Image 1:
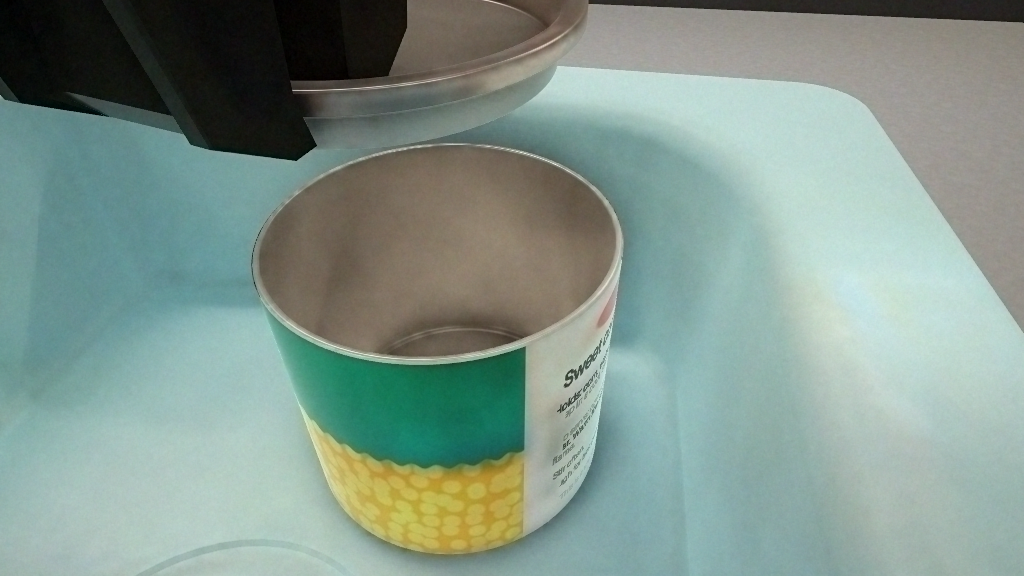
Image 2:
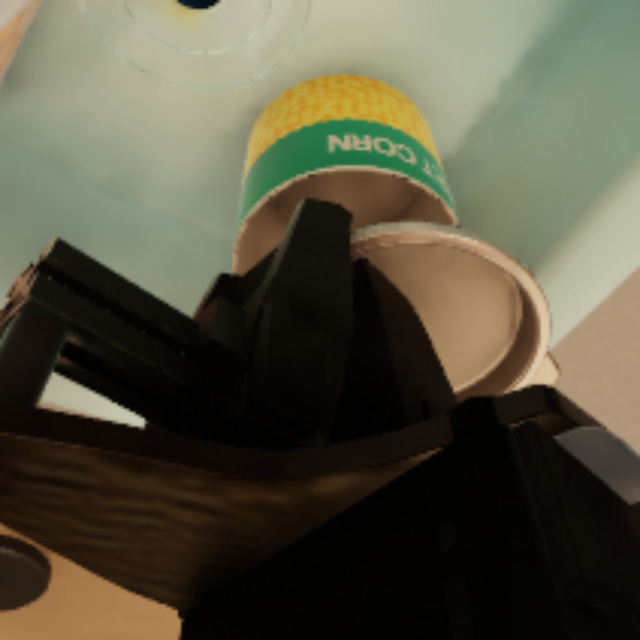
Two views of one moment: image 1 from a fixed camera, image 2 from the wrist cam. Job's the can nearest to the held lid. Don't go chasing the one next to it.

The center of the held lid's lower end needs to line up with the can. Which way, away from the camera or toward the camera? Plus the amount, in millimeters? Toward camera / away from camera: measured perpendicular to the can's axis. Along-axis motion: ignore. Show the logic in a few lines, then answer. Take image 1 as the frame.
Image 1: leading end at [374, 60], can at [440, 227]
Image 2: leading end at [401, 318], can at [349, 264]
Let g be the gap along the axis, d the offset away from image 1's camera, and s the offset to the right in image 1
s ≈ -6.9 mm
In image 1 it looks 25.4 mm out along the axis: 0.82 g + 0.57 d + 0.02 s = 25.4
In image 2 it looks 10.4 mm across the axis (right is positive): 0.97 d - 0.26 s = 10.4
Solving: g = 25.0 mm, d = 8.9 mm
So: Toward, 8.9 mm
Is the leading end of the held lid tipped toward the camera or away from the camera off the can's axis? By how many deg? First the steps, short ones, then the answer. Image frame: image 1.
If it were straight, the held lid would be seen about 70° from end-on
It's seen about 69° from end-on
Its rear end leans 70 - 69 = 1° toward the camera, so its leading end points away from the camera
So: Away, 1 deg
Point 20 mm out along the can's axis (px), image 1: [429, 113]
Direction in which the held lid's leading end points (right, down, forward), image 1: [0.01, 0.75, 0.66]
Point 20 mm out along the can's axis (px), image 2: [354, 320]
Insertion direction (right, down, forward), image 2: [-0.07, -0.52, 0.85]
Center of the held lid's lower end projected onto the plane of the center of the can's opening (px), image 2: [389, 248]
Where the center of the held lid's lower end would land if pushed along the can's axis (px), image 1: [396, 203]
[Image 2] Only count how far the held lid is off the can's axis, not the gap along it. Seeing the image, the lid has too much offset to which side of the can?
The right
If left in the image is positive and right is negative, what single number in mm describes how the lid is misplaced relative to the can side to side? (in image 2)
-10.6 mm
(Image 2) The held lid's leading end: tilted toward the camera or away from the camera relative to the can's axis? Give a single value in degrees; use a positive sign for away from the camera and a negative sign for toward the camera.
1
